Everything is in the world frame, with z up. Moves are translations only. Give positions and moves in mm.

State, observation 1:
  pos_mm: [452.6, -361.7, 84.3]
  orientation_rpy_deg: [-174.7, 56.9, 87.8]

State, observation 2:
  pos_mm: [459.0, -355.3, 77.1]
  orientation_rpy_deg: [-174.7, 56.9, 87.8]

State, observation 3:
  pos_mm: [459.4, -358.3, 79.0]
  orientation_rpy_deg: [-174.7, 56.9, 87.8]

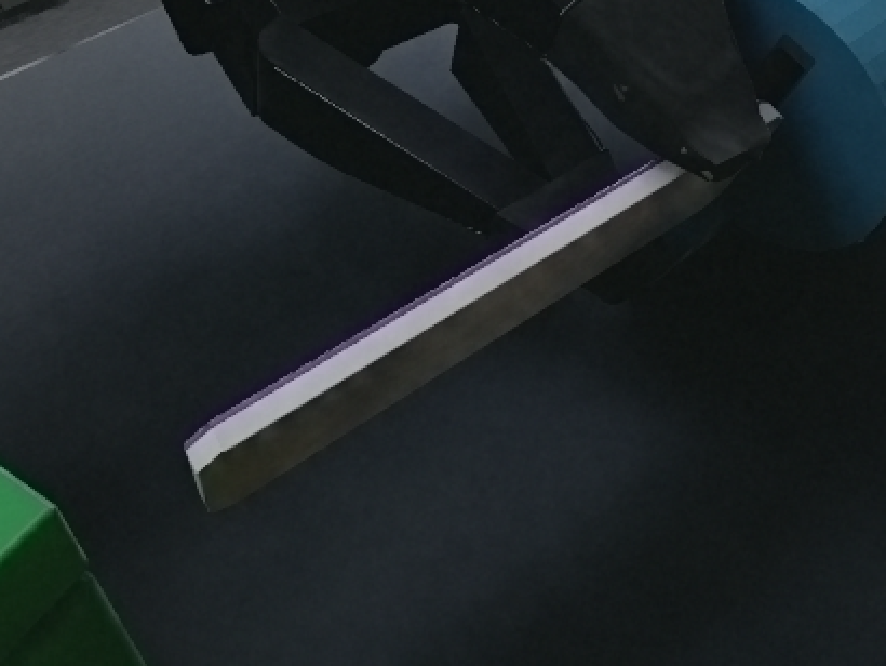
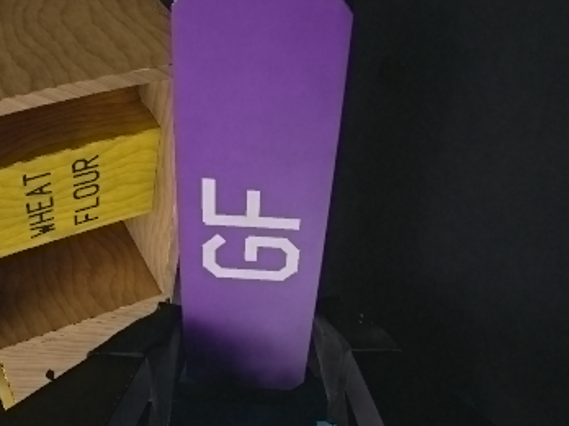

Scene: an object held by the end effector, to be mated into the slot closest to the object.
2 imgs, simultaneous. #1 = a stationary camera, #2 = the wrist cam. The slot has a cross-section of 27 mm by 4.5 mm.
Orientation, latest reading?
[-174.7, 56.9, 87.8]
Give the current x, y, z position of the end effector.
[459.4, -358.3, 79.0]
